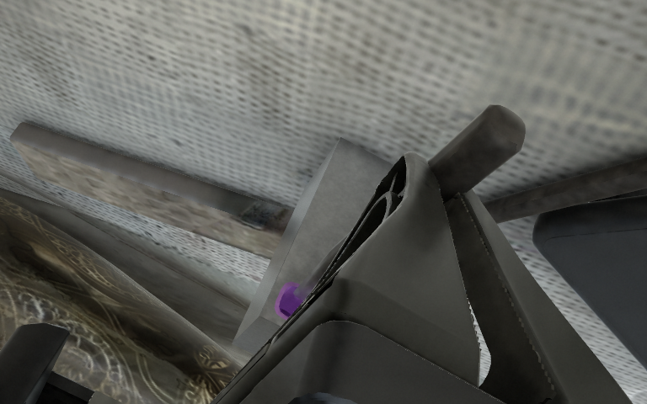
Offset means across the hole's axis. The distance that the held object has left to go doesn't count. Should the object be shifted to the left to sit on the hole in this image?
Yes

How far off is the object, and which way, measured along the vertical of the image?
1.4 mm toward the top

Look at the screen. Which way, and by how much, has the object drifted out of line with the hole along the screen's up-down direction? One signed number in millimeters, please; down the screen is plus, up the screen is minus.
-1.4 mm

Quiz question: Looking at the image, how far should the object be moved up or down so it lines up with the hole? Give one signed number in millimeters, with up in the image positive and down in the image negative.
-1.4 mm

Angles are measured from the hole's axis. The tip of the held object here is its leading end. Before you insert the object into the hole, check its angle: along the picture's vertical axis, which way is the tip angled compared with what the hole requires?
Down

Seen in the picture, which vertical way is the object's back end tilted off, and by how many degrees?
Up, 7°

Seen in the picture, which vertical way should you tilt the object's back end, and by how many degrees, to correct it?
Down, 7°

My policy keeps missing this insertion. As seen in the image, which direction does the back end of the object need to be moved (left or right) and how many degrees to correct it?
Left, 8 degrees

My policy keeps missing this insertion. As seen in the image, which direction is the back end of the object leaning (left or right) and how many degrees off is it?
Right, 8 degrees

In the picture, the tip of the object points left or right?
left
